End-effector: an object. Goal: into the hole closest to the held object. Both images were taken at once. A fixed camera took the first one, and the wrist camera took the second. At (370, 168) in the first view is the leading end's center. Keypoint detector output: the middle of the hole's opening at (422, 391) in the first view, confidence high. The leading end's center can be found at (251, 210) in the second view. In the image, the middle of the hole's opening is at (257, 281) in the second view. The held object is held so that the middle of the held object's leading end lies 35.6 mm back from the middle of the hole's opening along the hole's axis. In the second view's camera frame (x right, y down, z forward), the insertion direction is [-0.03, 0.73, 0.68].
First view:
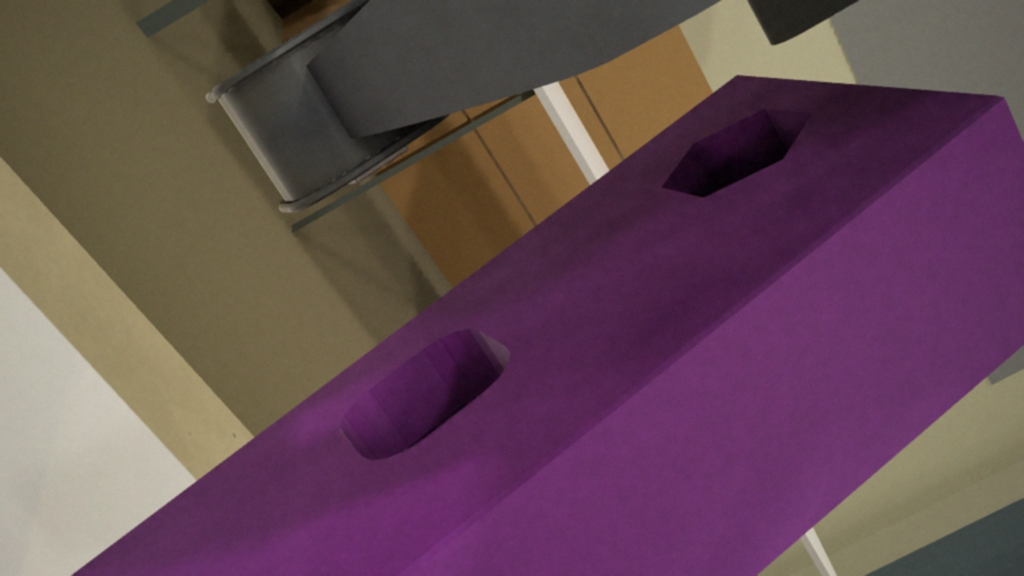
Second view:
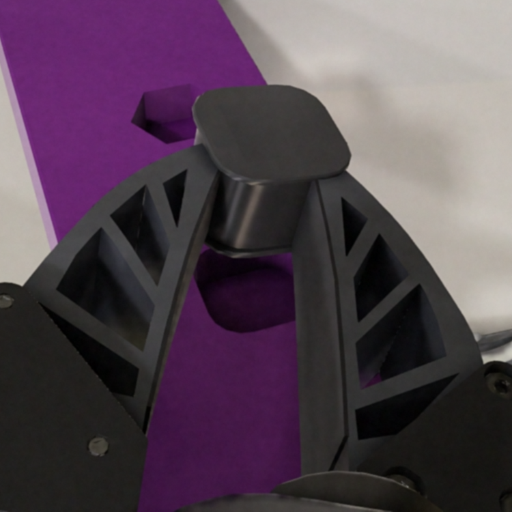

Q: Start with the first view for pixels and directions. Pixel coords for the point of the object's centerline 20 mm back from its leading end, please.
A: (293, 48)
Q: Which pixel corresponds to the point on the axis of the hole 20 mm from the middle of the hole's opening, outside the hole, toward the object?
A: (354, 290)
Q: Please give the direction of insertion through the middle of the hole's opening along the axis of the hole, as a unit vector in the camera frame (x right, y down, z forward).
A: [0.49, 0.78, 0.37]
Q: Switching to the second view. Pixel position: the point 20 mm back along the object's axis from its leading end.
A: (271, 133)
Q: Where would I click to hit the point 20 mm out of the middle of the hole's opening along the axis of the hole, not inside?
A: (259, 220)
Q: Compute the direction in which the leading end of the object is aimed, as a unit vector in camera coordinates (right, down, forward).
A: [-0.20, 0.73, 0.65]
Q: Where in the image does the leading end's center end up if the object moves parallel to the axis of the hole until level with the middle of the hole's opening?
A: (248, 323)
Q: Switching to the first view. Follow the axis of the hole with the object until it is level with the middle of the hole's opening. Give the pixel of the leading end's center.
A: (493, 357)
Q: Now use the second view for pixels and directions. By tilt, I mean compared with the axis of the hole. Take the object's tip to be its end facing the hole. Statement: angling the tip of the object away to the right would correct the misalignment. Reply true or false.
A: true
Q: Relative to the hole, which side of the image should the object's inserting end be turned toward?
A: Right
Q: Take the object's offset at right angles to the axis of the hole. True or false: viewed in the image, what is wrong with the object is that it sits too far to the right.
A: False
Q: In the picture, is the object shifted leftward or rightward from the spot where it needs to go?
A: It's shifted leftward.
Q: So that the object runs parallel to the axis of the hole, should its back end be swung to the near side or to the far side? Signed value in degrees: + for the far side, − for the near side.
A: -1.3
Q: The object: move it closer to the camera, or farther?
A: Farther
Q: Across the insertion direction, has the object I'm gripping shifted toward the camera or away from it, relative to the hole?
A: It has shifted toward the camera.
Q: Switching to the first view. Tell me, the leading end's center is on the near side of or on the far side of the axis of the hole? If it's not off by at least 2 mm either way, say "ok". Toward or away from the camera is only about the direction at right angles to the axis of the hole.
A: Near side
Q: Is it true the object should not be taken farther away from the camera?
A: No
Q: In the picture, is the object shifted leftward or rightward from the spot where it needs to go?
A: It's shifted rightward.
